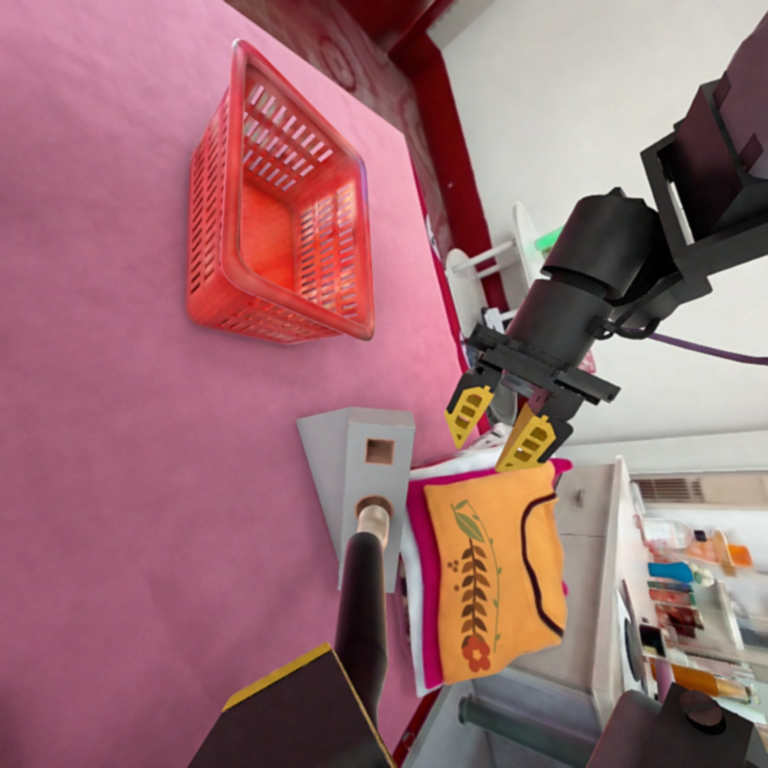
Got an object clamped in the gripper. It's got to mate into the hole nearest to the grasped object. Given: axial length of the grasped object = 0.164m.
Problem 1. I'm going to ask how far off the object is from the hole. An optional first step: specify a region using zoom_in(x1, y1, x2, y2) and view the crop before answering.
zoom_in(290, 480, 450, 640)
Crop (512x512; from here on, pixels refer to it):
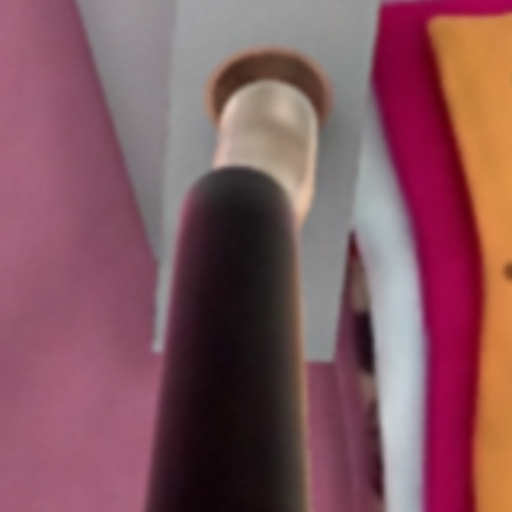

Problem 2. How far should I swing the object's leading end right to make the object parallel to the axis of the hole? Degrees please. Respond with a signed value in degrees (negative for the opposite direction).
0.2

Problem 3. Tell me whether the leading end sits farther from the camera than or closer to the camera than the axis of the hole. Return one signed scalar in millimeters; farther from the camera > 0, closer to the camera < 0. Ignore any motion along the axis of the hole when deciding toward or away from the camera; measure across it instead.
0.3

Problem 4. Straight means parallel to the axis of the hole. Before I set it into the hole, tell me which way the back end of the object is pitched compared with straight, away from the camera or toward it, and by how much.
Toward the camera by 12.2°

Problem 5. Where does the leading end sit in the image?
(268, 122)

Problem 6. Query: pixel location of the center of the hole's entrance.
(268, 98)

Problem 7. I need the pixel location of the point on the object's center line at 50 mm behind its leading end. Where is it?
(266, 246)

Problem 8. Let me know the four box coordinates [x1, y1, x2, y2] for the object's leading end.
[221, 78, 315, 166]

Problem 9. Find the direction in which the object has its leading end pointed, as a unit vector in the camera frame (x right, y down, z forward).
[-0.02, -0.10, 1.00]

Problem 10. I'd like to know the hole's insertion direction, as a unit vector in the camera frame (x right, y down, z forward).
[-0.01, -0.31, 0.95]

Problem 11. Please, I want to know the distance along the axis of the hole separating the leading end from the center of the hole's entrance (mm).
8.3 mm

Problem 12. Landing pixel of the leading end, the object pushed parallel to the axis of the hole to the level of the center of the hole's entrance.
(269, 99)

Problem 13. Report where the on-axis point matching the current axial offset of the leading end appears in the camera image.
(268, 121)

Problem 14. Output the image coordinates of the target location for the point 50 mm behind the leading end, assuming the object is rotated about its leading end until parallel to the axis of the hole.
(264, 292)

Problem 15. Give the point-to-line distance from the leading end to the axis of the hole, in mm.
0.3 mm
